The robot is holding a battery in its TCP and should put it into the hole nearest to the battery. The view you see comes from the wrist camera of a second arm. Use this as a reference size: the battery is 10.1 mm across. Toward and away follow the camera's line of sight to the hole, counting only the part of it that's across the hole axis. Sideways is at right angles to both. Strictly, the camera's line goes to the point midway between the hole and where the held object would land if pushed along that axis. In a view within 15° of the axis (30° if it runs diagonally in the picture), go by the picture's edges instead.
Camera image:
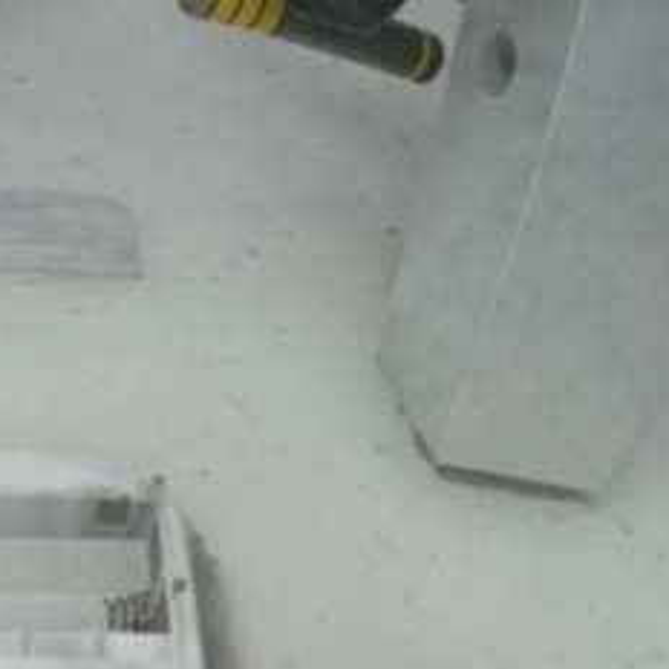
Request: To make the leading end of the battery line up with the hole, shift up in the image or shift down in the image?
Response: Up

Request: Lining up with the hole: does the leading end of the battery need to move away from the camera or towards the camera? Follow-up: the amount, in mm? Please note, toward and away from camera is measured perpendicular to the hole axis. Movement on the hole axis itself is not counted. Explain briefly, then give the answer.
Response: Leading end at (429,60), hole at (497,63)
Gap along the axis ≈ 8.6 mm
Pushed straight in, it lands at (475,73)
Its miss has a component of 19.3 px away from the camera
Scale that way ≈ 2.82 px/mm
Offset = 19.3 / 2.82 = 6.8 mm
=> Towards, 6.8 mm

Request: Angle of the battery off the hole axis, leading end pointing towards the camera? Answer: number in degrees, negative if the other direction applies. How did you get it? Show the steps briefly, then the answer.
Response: If it were straight, the battery would be seen about 66° from end-on
It's seen about 53° from end-on
Its rear end leans 66 - 53 = 13° towards the camera, so its leading end points away from the camera
=> -13

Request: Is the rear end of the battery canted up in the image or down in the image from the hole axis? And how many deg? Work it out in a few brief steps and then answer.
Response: Leading end at (429,60)
30 mm back along its center line: (269,7)
If it were straight, that would be at (249,23)
The difference has a component of 19.1 px up in the image
At about 5.72 px/mm, that's 19.1 / 5.72 = 3.3 mm
Its rear end leans asin(3.3 / 30) = 6° that way, so its leading end points down in the image
=> Up, 6°
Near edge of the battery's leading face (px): (447,66)
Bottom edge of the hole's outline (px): (490,96)
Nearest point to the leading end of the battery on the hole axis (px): (449,49)
